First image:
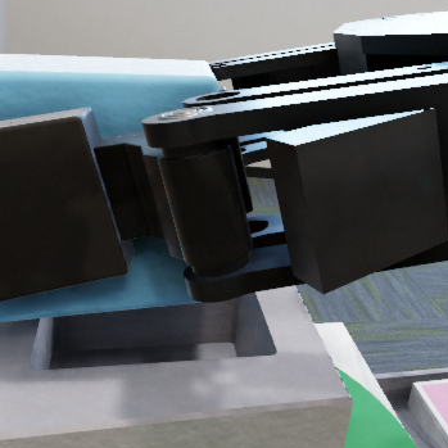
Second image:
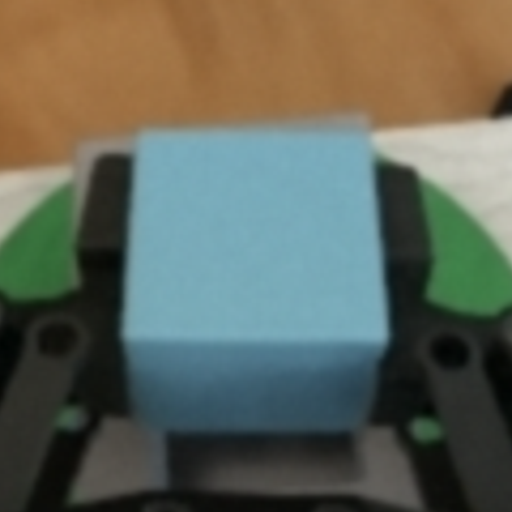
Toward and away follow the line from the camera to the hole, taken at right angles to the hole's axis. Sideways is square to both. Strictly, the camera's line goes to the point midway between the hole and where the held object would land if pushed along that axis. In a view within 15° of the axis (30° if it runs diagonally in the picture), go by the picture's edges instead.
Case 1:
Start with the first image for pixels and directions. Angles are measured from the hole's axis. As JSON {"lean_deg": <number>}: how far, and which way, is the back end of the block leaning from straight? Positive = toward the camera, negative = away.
{"lean_deg": -4.9}
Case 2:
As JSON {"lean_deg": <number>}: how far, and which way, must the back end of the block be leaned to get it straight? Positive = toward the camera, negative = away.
{"lean_deg": 4.9}
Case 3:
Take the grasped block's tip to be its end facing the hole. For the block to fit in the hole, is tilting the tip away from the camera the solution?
Yes
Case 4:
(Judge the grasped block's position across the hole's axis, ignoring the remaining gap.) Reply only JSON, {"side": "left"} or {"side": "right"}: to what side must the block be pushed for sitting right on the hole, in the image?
{"side": "right"}
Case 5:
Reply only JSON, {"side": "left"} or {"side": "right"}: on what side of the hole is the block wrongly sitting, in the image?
{"side": "left"}
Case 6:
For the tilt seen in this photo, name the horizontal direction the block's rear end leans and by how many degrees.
Left, 7.3°
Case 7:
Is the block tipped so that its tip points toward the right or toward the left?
Its tip points toward the right.
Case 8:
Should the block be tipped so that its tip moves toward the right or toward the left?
Its tip should move toward the left.
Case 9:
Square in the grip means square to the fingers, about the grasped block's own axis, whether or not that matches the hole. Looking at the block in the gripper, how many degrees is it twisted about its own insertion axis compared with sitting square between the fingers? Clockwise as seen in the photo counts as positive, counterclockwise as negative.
-1.5°
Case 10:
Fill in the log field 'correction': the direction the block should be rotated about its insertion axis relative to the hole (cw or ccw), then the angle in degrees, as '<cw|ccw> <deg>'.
ccw 4.3
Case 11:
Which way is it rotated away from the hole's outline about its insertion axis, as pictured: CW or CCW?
CW
